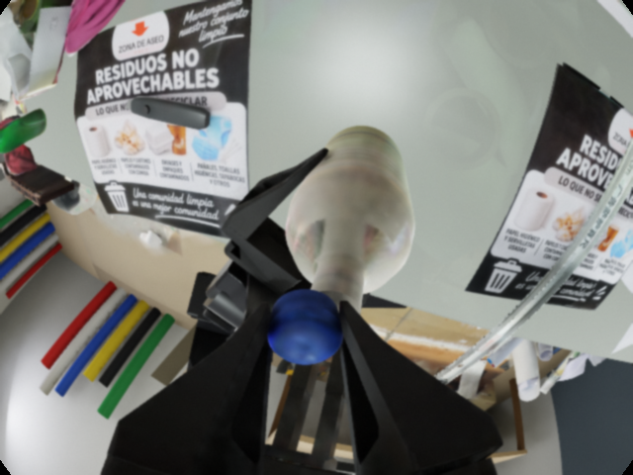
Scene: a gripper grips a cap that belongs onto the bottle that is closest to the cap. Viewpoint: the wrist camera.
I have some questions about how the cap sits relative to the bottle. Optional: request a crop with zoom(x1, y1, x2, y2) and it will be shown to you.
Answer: zoom(250, 240, 400, 390)
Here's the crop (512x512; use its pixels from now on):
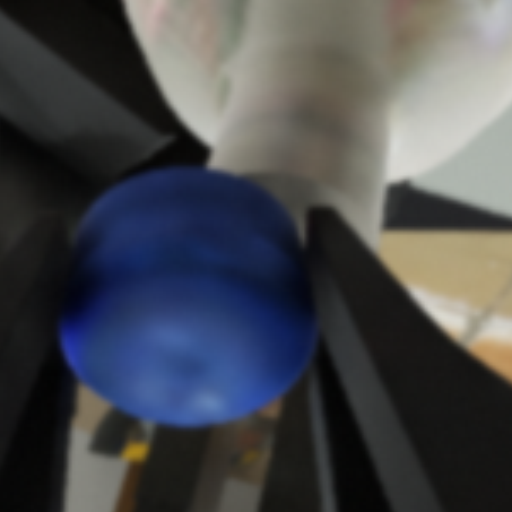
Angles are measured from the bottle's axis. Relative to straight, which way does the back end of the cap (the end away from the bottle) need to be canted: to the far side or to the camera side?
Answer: Far side
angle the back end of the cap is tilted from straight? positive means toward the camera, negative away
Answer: +20°
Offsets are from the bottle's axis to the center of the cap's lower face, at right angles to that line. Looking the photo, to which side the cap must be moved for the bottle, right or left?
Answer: Right
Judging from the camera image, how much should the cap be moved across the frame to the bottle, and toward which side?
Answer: 10.6 mm toward the right
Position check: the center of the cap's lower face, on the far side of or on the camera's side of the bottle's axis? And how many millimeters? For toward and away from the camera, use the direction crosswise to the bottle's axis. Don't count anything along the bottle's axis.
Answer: Camera's side, 1.0 mm
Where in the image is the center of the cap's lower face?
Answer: [188, 265]
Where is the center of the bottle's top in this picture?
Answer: [284, 236]
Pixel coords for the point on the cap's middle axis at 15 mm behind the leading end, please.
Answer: [188, 347]
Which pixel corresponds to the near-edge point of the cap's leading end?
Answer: [202, 166]
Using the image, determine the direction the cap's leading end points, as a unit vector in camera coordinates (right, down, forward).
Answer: [-0.04, -0.33, 0.94]
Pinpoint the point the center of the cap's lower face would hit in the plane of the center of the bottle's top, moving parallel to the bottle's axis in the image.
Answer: [205, 210]
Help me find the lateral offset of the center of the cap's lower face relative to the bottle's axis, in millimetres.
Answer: 10.6 mm
